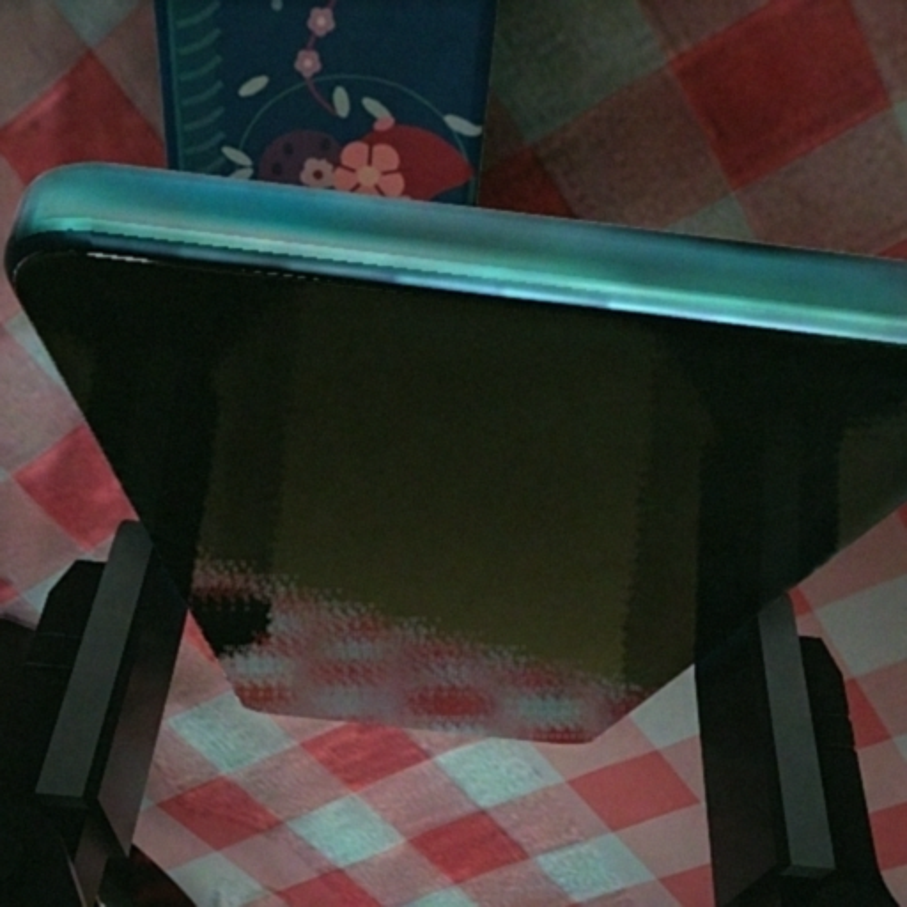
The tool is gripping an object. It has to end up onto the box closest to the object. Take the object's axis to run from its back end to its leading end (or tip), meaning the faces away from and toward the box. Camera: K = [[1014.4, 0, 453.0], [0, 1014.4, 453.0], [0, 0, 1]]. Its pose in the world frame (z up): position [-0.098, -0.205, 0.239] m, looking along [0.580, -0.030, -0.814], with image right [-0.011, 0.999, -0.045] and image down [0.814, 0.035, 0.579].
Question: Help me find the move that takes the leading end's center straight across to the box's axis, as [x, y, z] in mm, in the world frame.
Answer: [-18.2, -25.3, 0.0]

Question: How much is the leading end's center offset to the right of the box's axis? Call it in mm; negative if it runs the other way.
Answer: 28.3

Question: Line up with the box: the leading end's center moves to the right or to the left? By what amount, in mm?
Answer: left, 28.3 mm

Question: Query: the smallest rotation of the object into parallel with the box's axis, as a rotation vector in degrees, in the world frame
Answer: [-2, -29, 0]

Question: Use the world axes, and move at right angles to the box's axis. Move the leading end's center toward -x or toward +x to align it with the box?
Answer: -x

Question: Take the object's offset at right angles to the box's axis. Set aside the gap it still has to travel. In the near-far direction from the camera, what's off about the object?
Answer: It's too far from the camera.

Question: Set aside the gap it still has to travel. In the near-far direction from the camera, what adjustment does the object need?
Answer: Move it nearer the camera.

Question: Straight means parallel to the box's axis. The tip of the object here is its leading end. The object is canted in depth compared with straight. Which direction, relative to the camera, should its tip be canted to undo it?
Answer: Away from the camera

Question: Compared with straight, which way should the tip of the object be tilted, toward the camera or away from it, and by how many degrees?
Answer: Away from the camera, 29°

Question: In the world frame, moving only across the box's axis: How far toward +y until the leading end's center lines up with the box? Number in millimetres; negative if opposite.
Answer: -25.3

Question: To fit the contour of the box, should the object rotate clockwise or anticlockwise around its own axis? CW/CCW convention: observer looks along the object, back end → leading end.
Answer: anticlockwise

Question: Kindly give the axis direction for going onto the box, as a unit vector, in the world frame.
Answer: [0.00, 0.00, -1.00]

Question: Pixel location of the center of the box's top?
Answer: (319, 286)

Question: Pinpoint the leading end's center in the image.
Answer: (452, 574)

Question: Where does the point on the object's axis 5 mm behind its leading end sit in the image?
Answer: (449, 609)

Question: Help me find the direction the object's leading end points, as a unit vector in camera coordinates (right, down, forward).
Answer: [0.08, -0.90, 0.43]

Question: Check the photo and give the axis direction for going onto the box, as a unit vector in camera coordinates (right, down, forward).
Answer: [0.04, -0.58, 0.81]

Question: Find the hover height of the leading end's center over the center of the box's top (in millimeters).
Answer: 51.8 mm

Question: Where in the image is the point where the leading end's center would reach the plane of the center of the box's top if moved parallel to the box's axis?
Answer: (465, 381)

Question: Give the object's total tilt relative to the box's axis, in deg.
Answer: 29 degrees
